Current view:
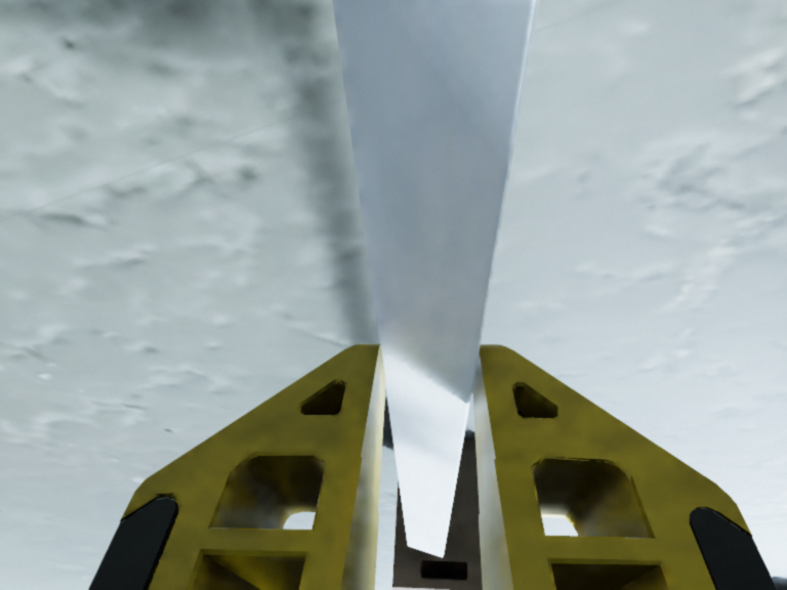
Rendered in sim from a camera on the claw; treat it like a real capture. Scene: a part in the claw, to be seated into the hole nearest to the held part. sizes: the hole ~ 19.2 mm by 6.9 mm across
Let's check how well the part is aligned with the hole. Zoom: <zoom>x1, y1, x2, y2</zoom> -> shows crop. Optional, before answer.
<zoom>360, 460, 490, 590</zoom>
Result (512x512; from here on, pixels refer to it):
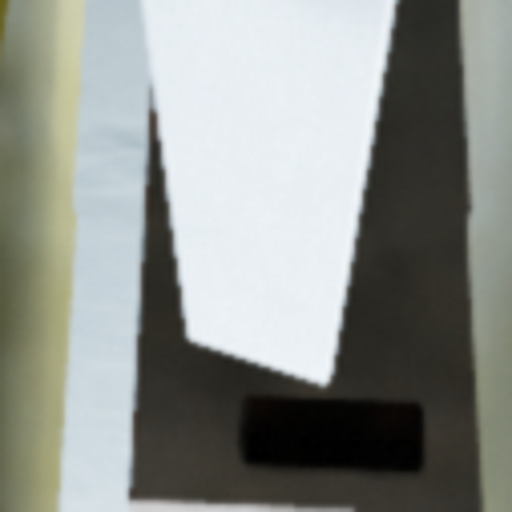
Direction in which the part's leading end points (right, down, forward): [0.04, 0.49, 0.87]
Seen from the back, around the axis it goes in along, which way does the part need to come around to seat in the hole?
Counterclockwise
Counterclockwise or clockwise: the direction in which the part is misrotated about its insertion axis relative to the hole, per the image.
clockwise
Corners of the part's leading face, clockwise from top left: (191, 319), (333, 366), (328, 386), (185, 339)
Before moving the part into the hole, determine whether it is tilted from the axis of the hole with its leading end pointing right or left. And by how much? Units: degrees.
Left, 1.3°
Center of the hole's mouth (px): (331, 433)
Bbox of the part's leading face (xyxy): [185, 319, 333, 386]
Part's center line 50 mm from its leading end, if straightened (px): (243, 178)
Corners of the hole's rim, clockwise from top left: (240, 395), (423, 402), (424, 472), (238, 464)
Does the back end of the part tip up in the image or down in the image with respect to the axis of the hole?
Down
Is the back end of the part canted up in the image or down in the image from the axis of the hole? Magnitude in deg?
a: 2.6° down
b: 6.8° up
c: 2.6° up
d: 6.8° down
d
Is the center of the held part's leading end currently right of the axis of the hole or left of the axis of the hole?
Left
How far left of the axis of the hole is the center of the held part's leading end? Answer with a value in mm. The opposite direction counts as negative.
6.8
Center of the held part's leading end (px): (259, 352)
